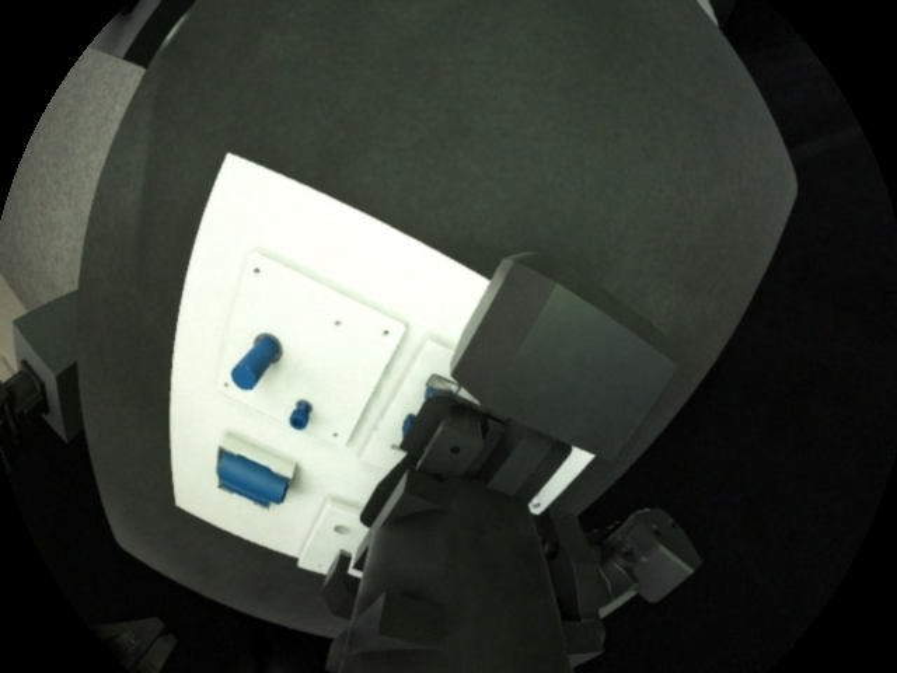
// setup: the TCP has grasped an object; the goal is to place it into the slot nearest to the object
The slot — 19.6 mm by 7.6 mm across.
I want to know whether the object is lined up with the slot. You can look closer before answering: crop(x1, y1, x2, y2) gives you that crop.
crop(350, 330, 500, 480)
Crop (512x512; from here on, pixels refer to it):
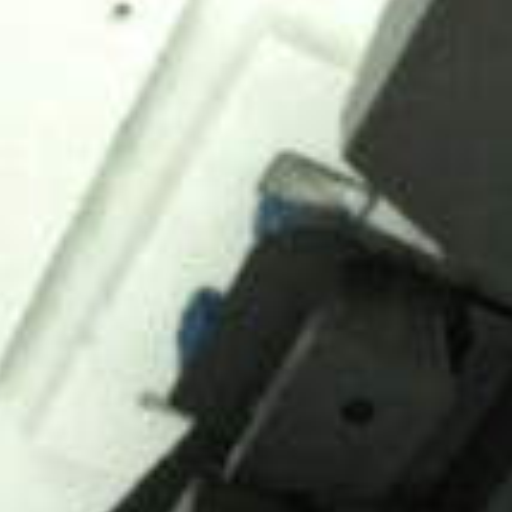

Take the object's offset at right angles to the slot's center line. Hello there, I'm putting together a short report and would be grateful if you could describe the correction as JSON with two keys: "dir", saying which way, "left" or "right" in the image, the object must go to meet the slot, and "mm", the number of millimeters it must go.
{"dir": "right", "mm": 4}

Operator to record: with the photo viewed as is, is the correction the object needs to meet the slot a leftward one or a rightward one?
Rightward

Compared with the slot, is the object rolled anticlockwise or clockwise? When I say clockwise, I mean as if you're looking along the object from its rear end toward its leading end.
anticlockwise

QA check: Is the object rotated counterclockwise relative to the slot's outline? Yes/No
Yes

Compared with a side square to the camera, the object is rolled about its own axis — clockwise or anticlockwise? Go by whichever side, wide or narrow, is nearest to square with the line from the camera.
clockwise

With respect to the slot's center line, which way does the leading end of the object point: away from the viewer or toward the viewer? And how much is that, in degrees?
toward, 2°

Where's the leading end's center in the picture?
[300, 217]

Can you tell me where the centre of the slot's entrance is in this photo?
[318, 193]

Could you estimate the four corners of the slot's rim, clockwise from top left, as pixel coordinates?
[284, 159], [369, 196], [351, 225], [266, 189]

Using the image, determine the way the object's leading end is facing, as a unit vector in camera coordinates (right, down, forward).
[-0.27, -0.38, 0.88]

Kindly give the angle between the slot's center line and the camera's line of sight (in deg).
32°

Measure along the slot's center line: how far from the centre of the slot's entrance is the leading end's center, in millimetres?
9 mm

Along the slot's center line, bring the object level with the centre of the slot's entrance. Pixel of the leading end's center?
[295, 193]
